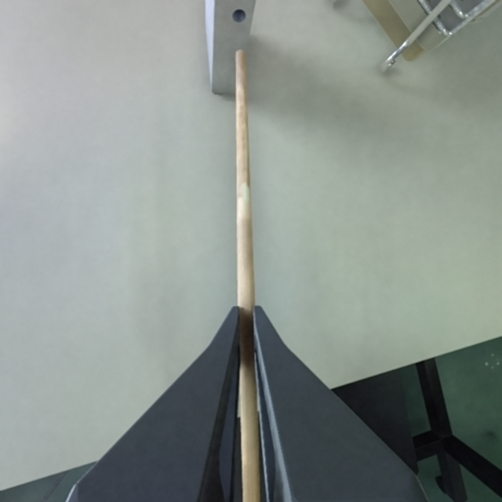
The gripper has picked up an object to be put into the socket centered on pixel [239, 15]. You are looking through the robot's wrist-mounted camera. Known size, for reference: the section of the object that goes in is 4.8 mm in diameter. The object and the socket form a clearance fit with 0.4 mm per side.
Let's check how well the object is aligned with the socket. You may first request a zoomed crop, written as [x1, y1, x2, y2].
[170, 0, 320, 150]
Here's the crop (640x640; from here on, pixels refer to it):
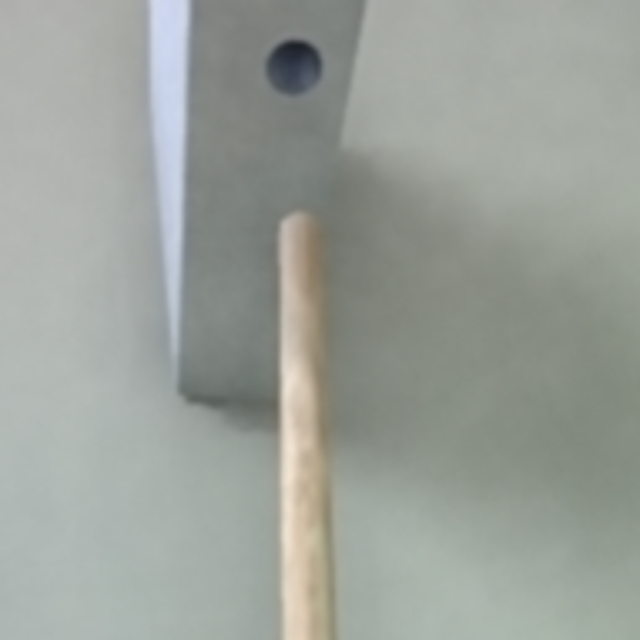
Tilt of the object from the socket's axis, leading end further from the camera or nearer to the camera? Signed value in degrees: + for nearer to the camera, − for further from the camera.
1
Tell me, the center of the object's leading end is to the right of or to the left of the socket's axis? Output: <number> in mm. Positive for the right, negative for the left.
-0.8
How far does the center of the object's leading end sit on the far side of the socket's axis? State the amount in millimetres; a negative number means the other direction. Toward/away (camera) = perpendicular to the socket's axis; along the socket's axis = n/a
8.9
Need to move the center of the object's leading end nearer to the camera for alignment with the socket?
yes
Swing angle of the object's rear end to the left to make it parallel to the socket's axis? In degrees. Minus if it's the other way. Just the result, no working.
-4
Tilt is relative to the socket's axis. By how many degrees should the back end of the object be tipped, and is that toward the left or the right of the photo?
4°, toward the right.
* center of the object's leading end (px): [300, 227]
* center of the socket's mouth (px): [294, 68]
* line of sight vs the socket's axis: 45°
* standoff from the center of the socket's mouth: 8.2 mm
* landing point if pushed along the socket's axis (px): [293, 151]
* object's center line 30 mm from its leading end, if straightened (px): [325, 507]
